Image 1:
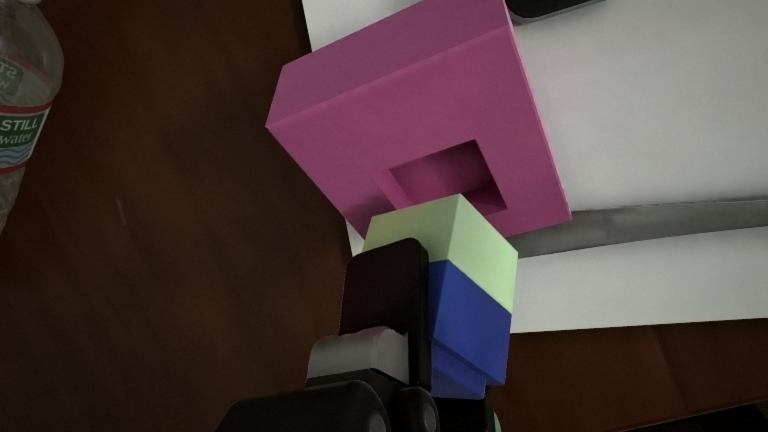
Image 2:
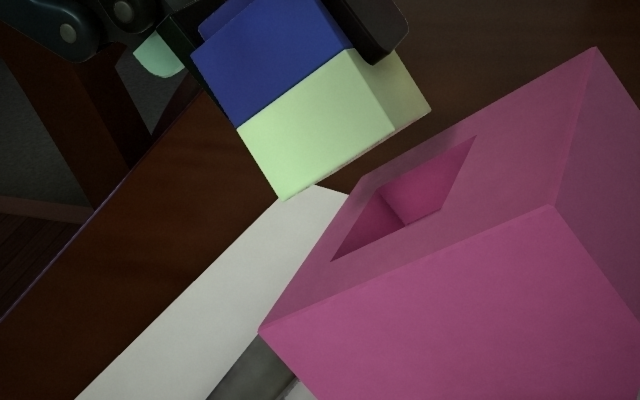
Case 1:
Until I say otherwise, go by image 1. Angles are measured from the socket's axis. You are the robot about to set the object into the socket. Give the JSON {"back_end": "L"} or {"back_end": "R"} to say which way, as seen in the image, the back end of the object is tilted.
{"back_end": "L"}
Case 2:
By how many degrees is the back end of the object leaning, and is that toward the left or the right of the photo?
12.5°, toward the left.
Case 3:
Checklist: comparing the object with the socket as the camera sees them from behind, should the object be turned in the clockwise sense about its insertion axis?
Yes
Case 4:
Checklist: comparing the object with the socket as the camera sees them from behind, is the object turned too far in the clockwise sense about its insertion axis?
No
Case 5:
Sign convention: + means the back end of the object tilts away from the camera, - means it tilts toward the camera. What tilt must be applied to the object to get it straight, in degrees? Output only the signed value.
-6.4
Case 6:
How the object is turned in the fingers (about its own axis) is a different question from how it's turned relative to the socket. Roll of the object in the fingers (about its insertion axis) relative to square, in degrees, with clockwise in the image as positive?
-9.1°
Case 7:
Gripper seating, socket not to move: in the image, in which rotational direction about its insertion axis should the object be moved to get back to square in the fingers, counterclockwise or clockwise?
Clockwise
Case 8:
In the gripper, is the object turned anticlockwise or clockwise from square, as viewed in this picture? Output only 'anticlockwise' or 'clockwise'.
anticlockwise
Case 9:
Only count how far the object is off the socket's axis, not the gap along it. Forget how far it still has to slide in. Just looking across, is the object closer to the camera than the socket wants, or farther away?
farther away
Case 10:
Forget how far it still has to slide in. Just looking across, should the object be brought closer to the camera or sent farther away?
closer
